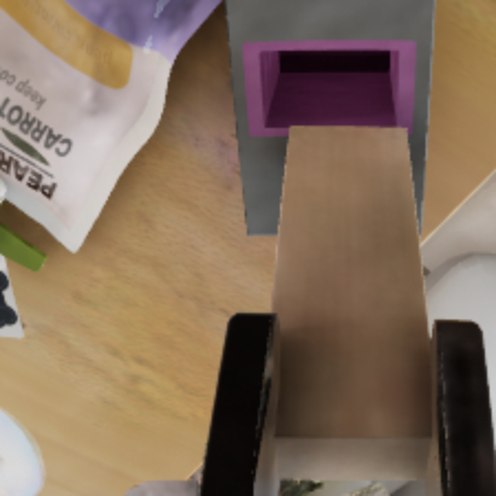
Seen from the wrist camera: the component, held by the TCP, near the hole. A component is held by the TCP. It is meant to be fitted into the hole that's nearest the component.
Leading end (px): (347, 151)
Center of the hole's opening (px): (329, 89)
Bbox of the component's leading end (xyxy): [289, 124, 406, 176]
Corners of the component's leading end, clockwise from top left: (289, 124), (406, 126), (401, 176), (291, 175)
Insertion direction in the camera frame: [-0.01, -0.65, 0.76]
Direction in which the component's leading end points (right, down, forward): [-0.01, -0.76, 0.65]
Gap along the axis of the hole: 2.5 mm
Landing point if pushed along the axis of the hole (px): (347, 146)
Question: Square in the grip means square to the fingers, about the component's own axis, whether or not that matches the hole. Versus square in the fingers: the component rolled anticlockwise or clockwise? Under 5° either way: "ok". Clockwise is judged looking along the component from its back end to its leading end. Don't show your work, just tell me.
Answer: ok
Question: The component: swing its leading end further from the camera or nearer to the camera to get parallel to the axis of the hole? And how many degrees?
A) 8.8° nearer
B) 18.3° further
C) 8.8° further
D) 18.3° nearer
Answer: C
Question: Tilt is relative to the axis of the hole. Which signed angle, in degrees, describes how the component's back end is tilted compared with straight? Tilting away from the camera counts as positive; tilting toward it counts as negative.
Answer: +8.8°
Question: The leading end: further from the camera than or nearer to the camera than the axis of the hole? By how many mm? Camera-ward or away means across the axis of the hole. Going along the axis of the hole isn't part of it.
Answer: Further, 13.4 mm
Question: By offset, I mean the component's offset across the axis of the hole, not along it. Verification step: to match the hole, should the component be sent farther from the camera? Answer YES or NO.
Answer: NO
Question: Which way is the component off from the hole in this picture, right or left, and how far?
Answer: Right, 4.5 mm
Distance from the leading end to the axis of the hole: 14.2 mm
